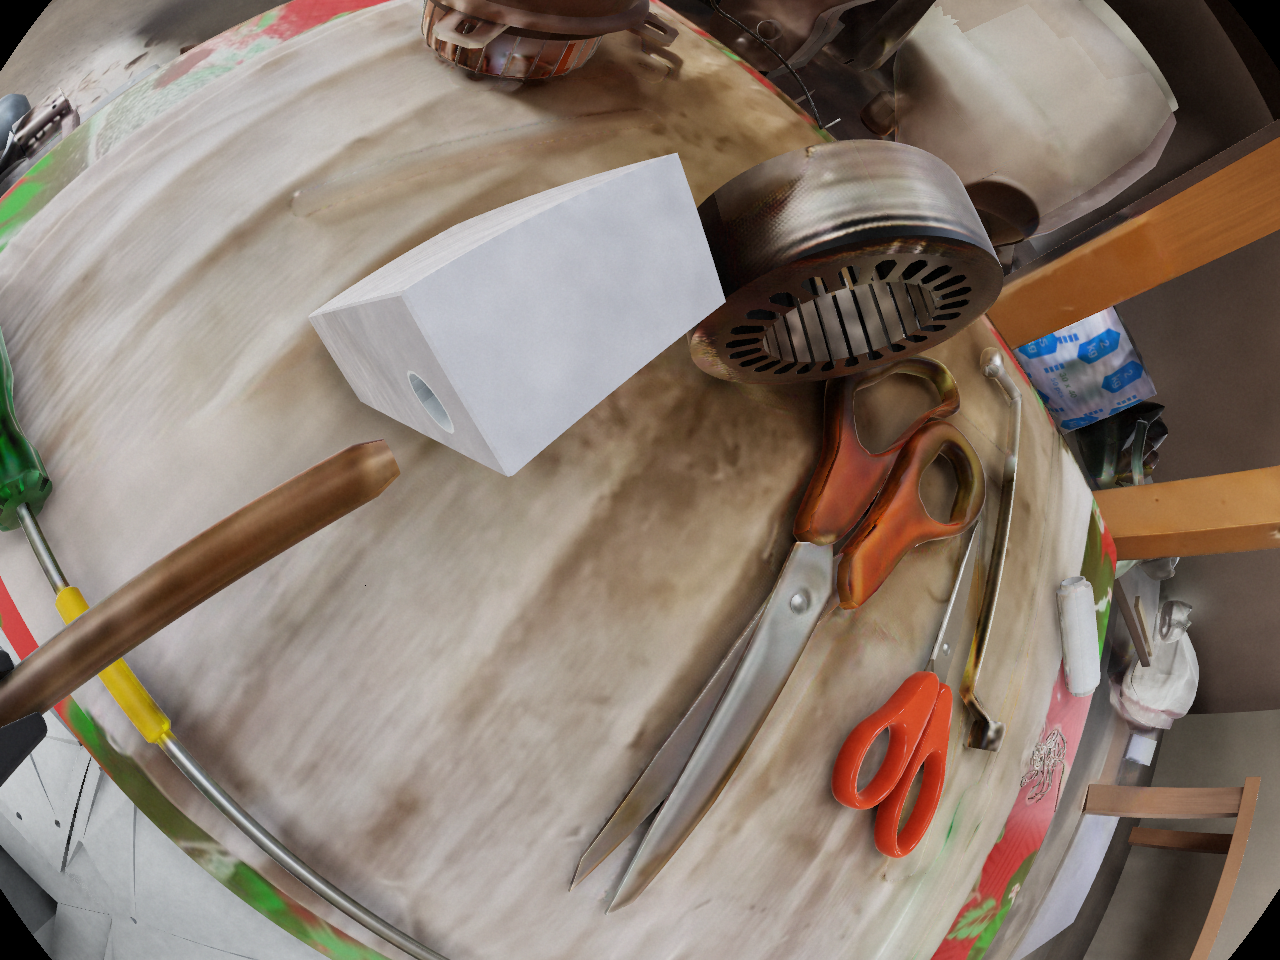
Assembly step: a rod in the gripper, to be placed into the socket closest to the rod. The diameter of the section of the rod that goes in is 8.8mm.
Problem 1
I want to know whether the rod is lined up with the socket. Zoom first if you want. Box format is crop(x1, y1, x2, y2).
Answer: crop(170, 370, 510, 710)
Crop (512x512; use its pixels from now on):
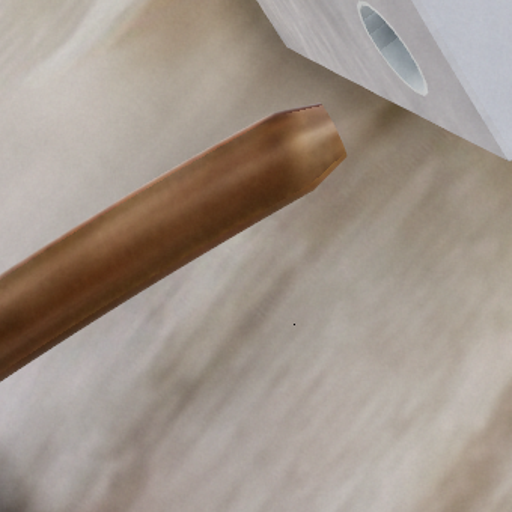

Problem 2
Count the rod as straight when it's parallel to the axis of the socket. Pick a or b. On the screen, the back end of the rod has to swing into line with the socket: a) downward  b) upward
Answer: a

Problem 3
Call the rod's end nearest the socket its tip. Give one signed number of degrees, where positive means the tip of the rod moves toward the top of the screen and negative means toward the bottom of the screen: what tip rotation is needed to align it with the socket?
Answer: 11

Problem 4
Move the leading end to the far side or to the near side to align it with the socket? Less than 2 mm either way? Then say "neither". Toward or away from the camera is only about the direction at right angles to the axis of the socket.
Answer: near side

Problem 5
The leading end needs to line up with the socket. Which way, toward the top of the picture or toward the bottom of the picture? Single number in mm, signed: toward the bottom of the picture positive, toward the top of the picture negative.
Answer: -2.8

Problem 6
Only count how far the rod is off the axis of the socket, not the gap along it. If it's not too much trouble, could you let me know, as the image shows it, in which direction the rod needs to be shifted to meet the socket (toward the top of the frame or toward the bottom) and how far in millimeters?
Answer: Toward the top of the frame, 2.8 mm

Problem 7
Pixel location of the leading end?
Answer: (333, 130)

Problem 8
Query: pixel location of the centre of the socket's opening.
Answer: (391, 48)

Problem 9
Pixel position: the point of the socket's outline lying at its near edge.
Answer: (400, 40)

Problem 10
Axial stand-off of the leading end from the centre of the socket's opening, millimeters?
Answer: 9.3 mm

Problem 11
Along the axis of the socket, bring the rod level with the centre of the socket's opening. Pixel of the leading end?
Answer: (402, 74)

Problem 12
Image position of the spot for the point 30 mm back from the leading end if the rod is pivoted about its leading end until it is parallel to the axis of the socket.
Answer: (118, 323)

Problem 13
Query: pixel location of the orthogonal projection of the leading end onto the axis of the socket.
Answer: (318, 106)

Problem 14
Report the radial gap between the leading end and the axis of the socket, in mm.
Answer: 4.2 mm
